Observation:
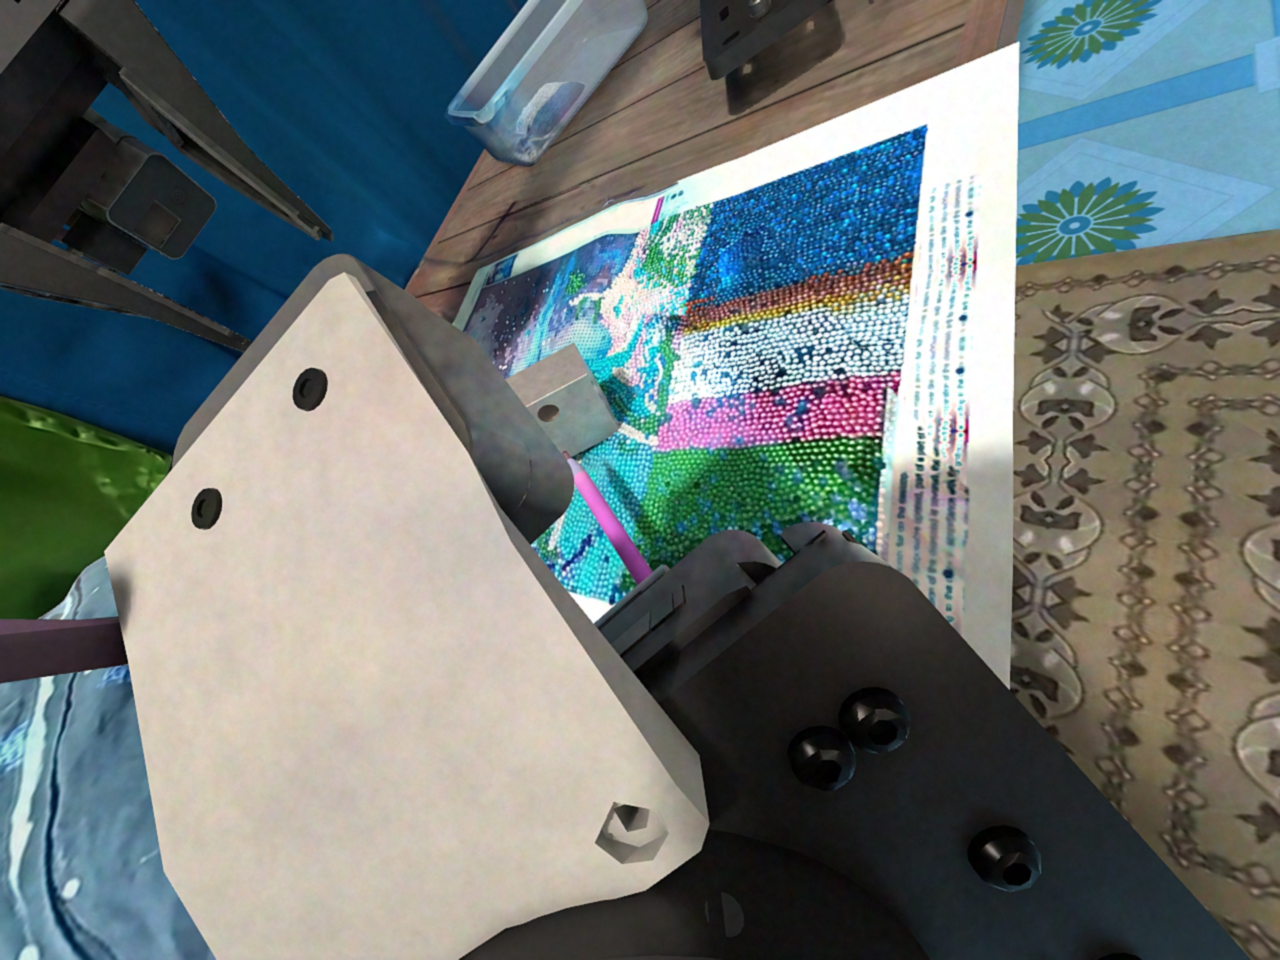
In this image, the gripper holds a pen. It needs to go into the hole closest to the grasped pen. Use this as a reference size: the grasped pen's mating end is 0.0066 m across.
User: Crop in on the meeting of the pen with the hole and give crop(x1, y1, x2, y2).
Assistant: crop(490, 370, 630, 510)
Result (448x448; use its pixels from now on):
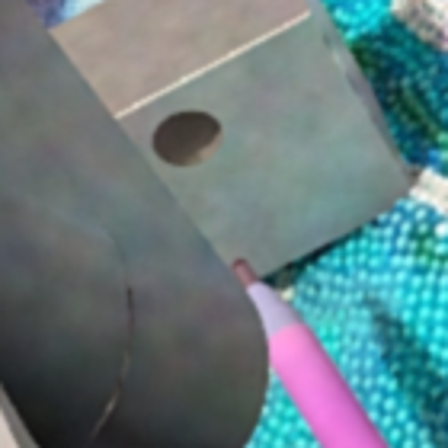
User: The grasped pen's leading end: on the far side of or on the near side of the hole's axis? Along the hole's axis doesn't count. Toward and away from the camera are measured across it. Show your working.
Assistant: Leading end at (238, 264), hole at (188, 138)
Gap along the axis ≈ 18.7 mm
Pushed straight in, it lands at (210, 175)
Its miss has a component of 41.9 px to the far side
Scale that way ≈ 5.19 px/mm
Offset = 41.9 / 5.19 = 8.1 mm
Final answer: far side
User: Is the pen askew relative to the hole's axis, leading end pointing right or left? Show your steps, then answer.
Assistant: Leading end at (238, 264)
30 mm back along its center line: (333, 413)
If it were straight, that would be at (291, 430)
The difference has a component of 45.9 px right
At about 7.92 px/mm, that's 45.9 / 7.92 = 5.8 mm
Its tail end leans asin(5.8 / 30) = 11° that way, so its leading end points left
Final answer: left
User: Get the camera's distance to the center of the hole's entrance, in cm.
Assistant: 20.3 cm
